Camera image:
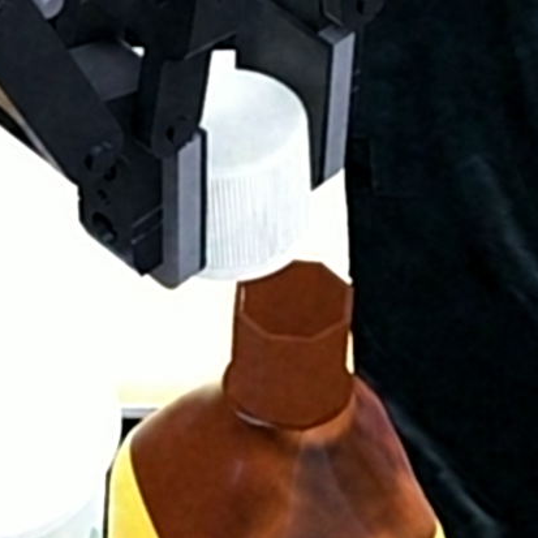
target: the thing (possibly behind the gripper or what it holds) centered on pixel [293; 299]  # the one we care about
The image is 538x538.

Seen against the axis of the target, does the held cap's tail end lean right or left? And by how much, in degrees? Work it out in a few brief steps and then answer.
Bottom at (230, 226)
20 mm back along its center line: (225, 142)
If it were straight, that would be at (234, 142)
The difference has a component of 9.6 px left
At about 5.73 px/mm, that's 9.6 / 5.73 = 1.7 mm
Its tail end leans asin(1.7 / 20) = 5° that way, so its bottom points right
Answer: 5° left
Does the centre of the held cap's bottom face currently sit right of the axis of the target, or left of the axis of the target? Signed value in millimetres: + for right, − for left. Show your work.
Bottom at (230, 226), target at (293, 299)
Gap along the axis ≈ 20.3 mm
Pushed straight on, it lands at (226, 307)
Its miss has a component of 65.9 px left
Scale that way ≈ 5.44 px/mm
Offset = 65.9 / 5.44 = 12.1 mm
Answer: -12.1
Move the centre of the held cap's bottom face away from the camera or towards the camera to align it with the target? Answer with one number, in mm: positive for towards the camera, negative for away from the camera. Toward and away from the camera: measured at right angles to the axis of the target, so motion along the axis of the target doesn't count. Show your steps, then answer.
Bottom at (230, 226), target at (293, 299)
Gap along the axis ≈ 20.3 mm
Pushed straight on, it lands at (226, 307)
Its miss has a component of 11.3 px towards the camera
Scale that way ≈ 3.81 px/mm
Offset = 11.3 / 3.81 = 3.0 mm
Answer: -3.0
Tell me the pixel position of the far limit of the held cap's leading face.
(234, 172)
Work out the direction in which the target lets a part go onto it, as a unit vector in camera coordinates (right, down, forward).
[-0.05, 0.71, 0.70]
